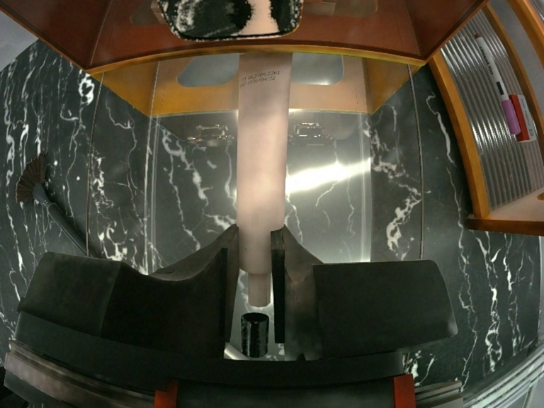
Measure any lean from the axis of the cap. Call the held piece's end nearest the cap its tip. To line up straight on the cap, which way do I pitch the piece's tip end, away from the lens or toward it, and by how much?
Toward the lens, 9°

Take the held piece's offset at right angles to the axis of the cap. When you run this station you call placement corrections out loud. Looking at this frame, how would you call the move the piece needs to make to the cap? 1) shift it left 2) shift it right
1

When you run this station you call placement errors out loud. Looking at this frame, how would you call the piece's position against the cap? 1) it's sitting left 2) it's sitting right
2

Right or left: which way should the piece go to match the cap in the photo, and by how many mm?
Left, 2.3 mm
